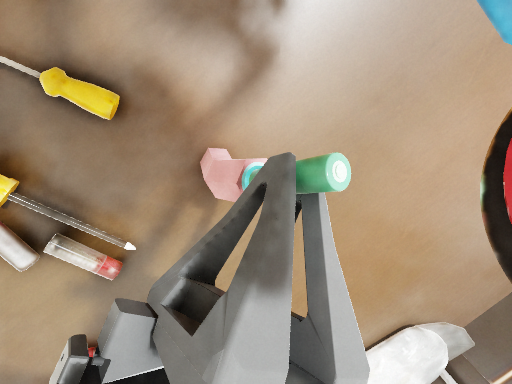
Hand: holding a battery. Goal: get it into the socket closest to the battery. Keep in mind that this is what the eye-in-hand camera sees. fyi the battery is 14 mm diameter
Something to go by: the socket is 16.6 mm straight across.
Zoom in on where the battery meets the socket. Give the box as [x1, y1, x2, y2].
[220, 110, 350, 240]
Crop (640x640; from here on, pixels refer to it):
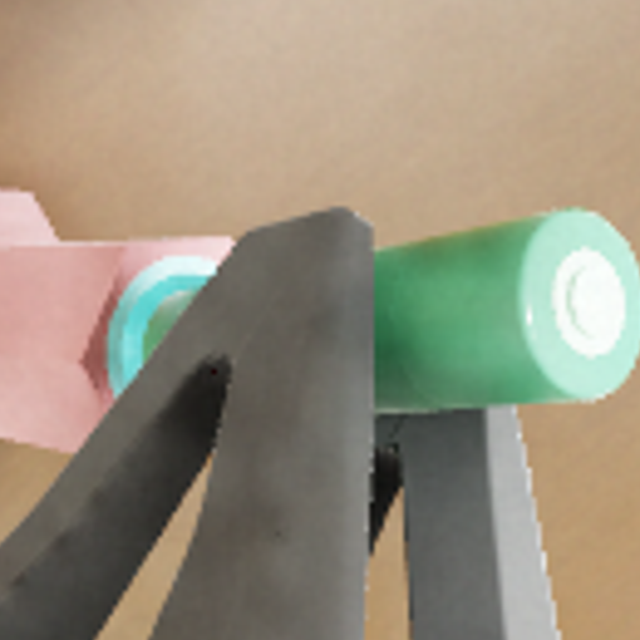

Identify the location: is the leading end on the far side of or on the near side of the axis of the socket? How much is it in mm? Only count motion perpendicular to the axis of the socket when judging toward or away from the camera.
Near side, 2.5 mm

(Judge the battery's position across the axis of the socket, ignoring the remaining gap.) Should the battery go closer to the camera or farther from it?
Farther

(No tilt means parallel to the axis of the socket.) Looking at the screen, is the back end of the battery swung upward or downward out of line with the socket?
upward

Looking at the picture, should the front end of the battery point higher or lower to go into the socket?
higher

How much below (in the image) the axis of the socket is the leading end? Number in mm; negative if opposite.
+0.7

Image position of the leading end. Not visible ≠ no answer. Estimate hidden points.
(195, 357)

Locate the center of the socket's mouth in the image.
(187, 350)

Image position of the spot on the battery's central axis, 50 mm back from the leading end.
(597, 301)

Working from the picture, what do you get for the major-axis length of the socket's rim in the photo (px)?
156 px

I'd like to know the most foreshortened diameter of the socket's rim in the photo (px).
126 px

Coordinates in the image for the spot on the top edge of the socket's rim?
(193, 272)

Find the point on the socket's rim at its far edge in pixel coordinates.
(248, 356)

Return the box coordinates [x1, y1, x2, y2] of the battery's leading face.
[138, 289, 249, 425]

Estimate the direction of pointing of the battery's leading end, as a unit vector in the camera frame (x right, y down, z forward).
[-0.57, 0.05, 0.82]

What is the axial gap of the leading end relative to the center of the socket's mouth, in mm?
5.1 mm

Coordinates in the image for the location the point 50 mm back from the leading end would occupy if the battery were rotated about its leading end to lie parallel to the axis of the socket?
(600, 394)

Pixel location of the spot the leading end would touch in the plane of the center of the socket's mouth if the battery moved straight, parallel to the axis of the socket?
(167, 355)
